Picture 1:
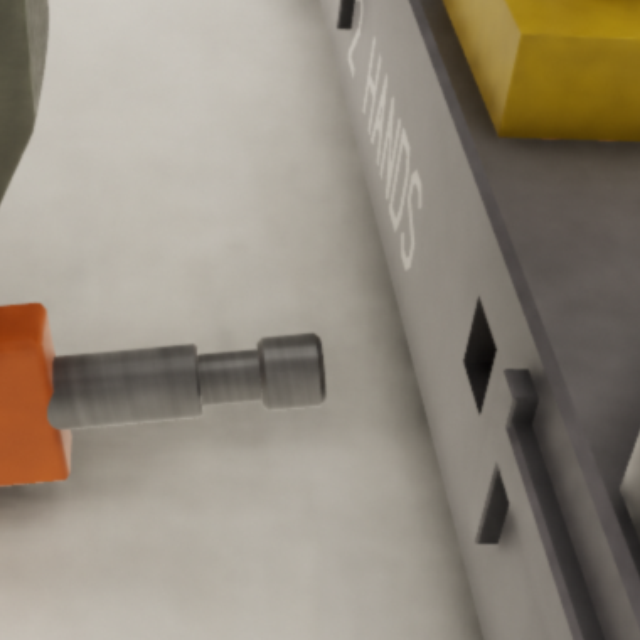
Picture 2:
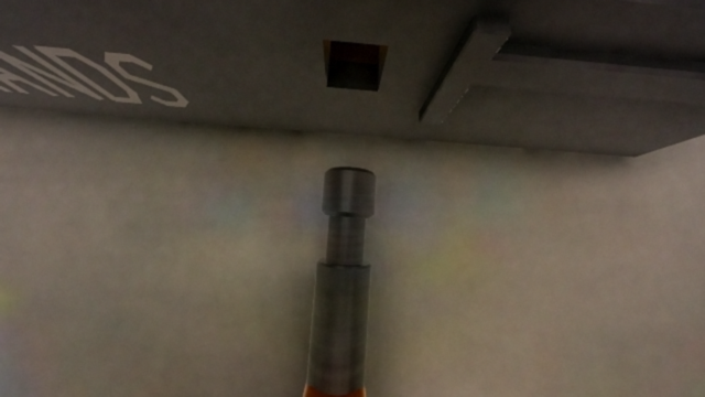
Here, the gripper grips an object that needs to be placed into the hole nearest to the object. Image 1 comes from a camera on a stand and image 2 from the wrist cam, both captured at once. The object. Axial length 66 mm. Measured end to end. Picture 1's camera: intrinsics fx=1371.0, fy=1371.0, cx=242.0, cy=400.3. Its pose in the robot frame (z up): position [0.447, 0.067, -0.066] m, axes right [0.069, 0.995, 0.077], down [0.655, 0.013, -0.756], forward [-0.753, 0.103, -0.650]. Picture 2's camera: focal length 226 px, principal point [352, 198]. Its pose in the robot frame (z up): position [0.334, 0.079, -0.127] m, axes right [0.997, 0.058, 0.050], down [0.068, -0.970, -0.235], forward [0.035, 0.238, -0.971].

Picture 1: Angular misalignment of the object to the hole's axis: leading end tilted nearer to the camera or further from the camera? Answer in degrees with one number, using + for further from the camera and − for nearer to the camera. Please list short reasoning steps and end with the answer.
If it were straight, the object would be seen about 81° from end-on
It's seen about 86° from end-on
Its back end leans 86 - 81 = 5° further from the camera, so its leading end points nearer to the camera
=> -5

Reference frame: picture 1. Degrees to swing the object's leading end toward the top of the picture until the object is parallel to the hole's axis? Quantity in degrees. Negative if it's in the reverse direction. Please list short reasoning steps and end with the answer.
Leading end at [322, 369]
30 mm back along its center line: [44, 394]
If it were straight, that would be at [40, 367]
The difference has a component of 27.4 px toward the bottom of the picture
At about 9.39 px/mm, that's 27.4 / 9.39 = 2.9 mm
Its back end leans asin(2.9 / 30) = 6° that way, so its leading end points toward the top of the picture
=> -6
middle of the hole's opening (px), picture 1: [479, 355]
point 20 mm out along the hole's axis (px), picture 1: [296, 354]
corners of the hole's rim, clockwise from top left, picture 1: [478, 294], [496, 348], [480, 417], [464, 361]
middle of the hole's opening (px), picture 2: [353, 68]
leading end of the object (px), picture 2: [350, 172]
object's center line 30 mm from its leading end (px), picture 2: [335, 384]
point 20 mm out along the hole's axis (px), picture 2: [345, 187]
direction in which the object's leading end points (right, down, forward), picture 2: [0.07, -0.99, 0.10]
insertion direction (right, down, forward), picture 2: [0.06, -0.97, 0.23]
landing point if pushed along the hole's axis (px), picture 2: [356, 76]
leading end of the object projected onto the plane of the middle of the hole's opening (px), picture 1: [478, 370]

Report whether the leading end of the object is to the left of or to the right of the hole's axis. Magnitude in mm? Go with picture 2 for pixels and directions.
right, 0.6 mm
